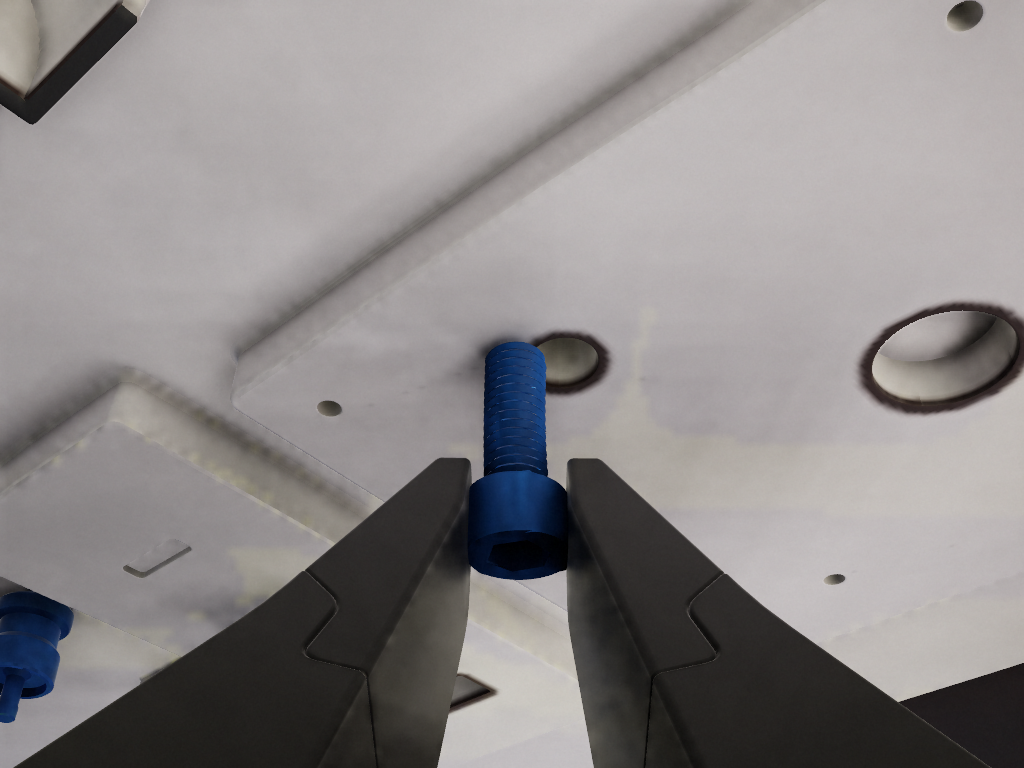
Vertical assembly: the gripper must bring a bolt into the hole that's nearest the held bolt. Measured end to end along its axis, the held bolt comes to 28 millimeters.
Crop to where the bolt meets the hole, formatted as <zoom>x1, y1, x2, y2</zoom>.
<zoom>300, 250, 680, 630</zoom>
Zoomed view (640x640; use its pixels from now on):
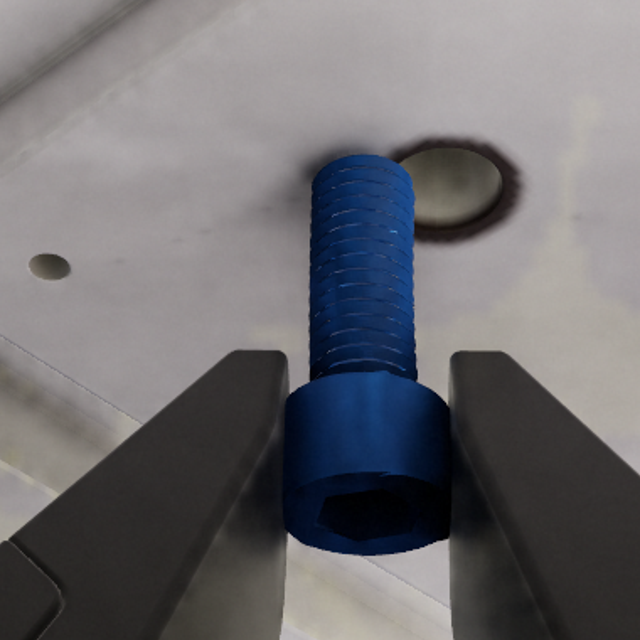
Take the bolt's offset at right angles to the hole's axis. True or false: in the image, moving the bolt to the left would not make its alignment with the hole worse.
False
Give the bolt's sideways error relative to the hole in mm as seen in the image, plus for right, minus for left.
-6.1 mm
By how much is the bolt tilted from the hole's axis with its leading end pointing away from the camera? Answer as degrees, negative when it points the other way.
-6
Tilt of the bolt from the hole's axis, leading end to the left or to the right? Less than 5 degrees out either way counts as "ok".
ok
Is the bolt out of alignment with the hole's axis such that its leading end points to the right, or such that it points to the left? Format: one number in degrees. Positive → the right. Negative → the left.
-1
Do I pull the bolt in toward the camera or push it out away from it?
Push it out away from the camera, 2.0 mm.
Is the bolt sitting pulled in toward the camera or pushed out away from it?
Pulled in toward the camera, 2.0 mm.
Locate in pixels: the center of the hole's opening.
x=443, y=191
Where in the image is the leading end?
x=363, y=185
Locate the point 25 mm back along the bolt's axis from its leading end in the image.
x=366, y=478
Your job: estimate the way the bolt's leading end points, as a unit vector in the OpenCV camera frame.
[-0.01, -0.81, 0.58]
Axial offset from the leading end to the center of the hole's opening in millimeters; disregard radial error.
1.2 mm
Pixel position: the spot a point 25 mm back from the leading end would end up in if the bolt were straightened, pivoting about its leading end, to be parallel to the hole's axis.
x=359, y=460
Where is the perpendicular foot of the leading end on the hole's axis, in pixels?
x=443, y=203
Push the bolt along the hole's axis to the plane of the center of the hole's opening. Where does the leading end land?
x=363, y=174
